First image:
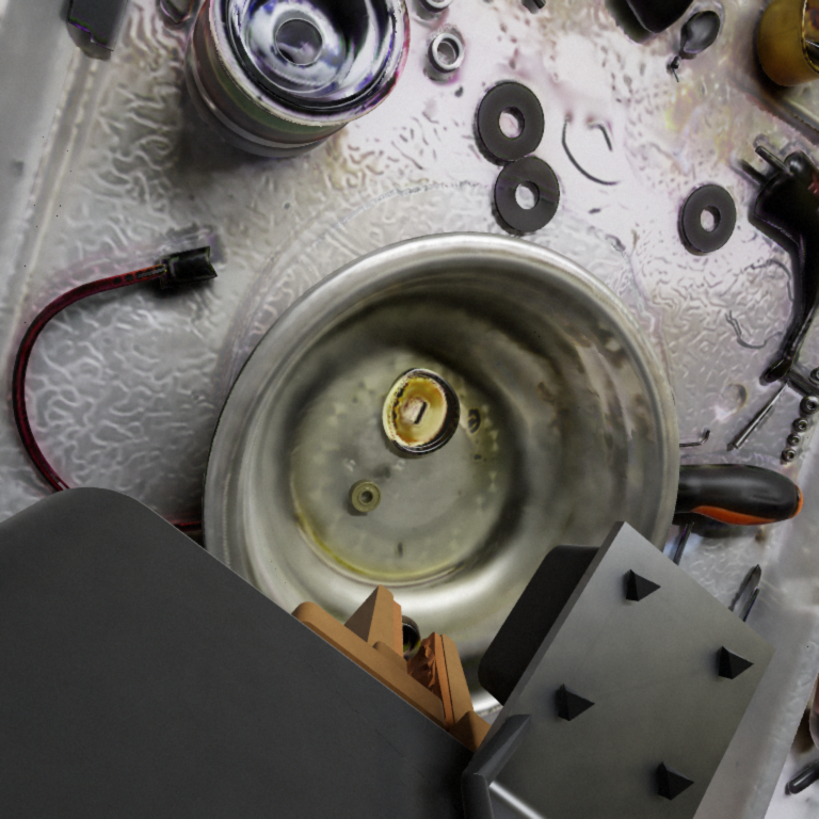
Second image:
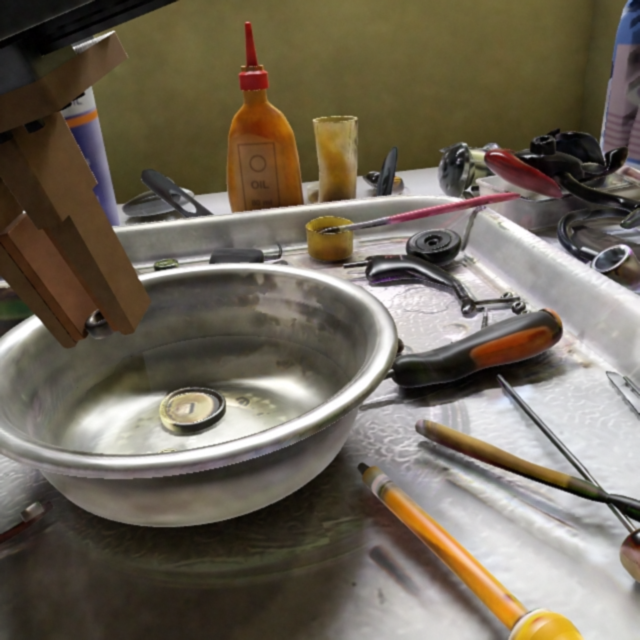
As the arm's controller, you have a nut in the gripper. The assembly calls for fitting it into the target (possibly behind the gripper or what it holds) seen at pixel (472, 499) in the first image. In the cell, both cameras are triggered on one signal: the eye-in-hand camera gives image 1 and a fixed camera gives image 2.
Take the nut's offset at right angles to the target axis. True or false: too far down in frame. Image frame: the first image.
True
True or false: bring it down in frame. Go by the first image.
False
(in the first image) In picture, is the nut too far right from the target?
No
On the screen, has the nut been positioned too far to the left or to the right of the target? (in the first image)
It has been positioned too far to the left.
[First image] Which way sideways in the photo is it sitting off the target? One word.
left
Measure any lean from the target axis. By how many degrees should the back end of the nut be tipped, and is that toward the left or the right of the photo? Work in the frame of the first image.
20°, toward the right.
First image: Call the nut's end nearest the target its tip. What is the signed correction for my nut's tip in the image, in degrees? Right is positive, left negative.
-20°
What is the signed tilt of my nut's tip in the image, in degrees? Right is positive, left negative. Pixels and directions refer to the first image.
20°
